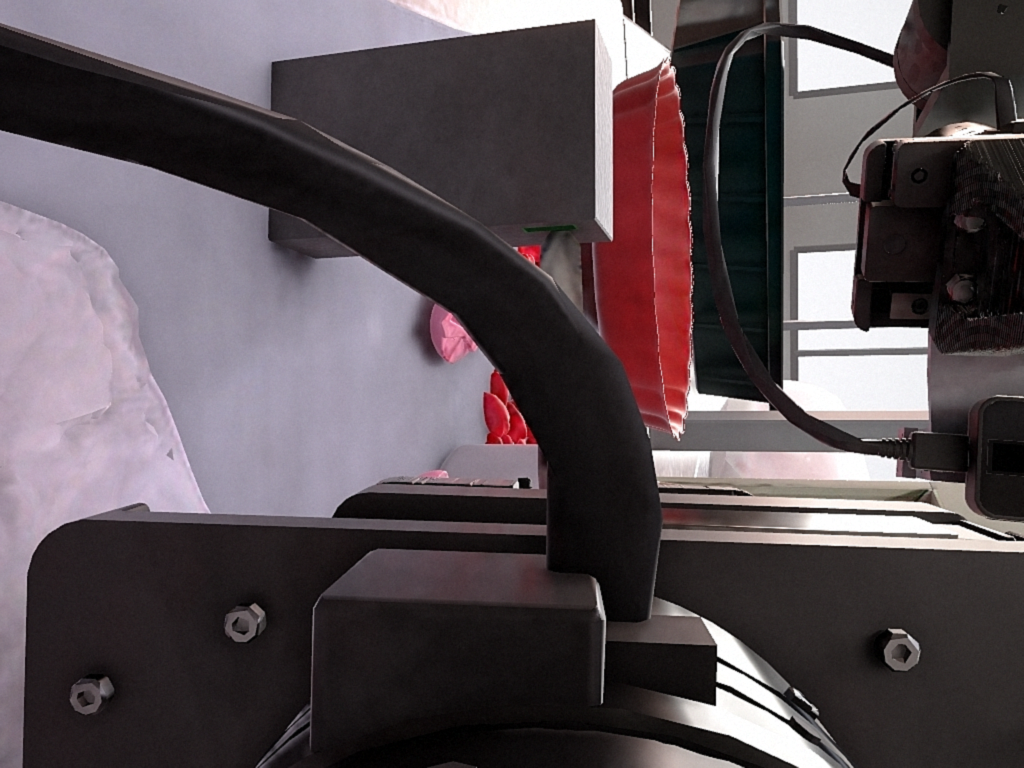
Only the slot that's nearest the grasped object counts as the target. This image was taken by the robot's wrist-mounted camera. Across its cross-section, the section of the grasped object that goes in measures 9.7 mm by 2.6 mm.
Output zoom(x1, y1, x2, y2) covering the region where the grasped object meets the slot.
zoom(470, 180, 600, 310)
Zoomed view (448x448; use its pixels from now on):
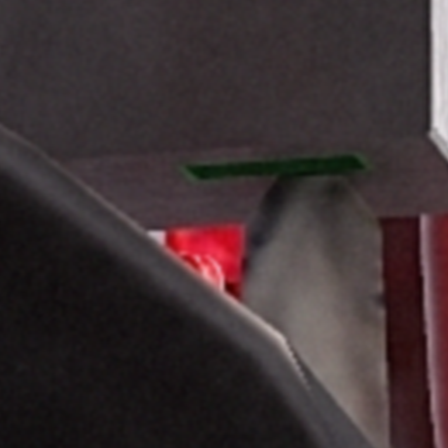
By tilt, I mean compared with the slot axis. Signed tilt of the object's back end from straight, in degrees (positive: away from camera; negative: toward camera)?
+2.1°
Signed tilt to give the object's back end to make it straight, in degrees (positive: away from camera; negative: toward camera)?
-2.1°
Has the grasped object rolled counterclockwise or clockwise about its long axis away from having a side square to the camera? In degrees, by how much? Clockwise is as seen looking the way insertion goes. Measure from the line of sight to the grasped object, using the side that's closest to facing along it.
0.6 deg clockwise
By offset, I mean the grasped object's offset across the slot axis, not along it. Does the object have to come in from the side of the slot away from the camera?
Yes
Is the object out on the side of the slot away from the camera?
Yes
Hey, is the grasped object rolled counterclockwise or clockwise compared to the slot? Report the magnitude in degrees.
13.4 deg clockwise
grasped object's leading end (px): x=311, y=178
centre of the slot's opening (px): x=275, y=167
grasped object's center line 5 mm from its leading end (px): x=311, y=259
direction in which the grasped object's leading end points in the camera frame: [-0.01, -1.00, 0.02]
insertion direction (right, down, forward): [0.00, -1.00, 0.06]
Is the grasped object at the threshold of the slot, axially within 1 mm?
yes
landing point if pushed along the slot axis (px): x=311, y=173
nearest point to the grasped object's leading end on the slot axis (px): x=275, y=172
